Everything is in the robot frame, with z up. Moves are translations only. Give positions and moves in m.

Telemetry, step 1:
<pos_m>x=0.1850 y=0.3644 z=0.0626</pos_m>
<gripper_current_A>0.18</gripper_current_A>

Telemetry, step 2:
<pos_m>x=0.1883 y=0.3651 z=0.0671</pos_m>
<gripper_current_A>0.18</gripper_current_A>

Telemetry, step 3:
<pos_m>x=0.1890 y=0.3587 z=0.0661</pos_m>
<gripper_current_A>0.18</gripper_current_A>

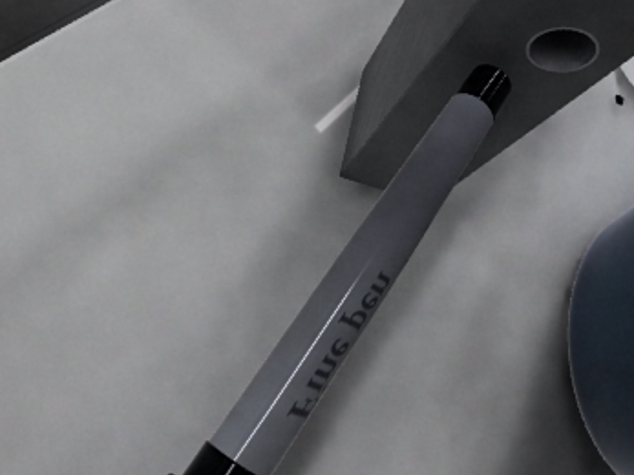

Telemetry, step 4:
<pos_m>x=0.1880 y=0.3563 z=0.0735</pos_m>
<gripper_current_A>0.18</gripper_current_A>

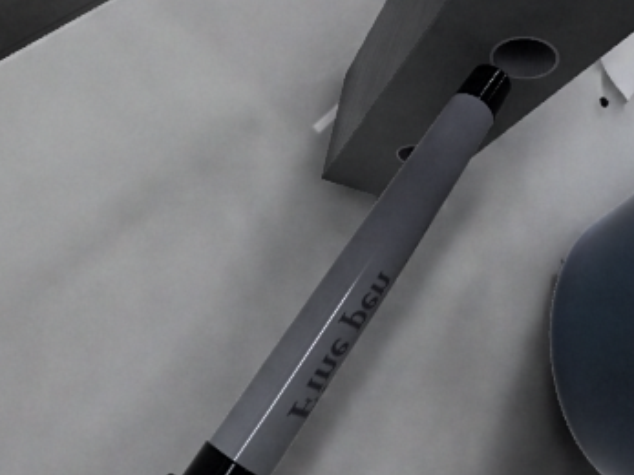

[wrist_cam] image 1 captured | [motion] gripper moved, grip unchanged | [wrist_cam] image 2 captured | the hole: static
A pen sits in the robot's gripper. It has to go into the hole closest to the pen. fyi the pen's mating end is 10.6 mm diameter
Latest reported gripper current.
0.18 A

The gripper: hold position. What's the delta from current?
x=0.0000 y=0.0000 z=0.0000
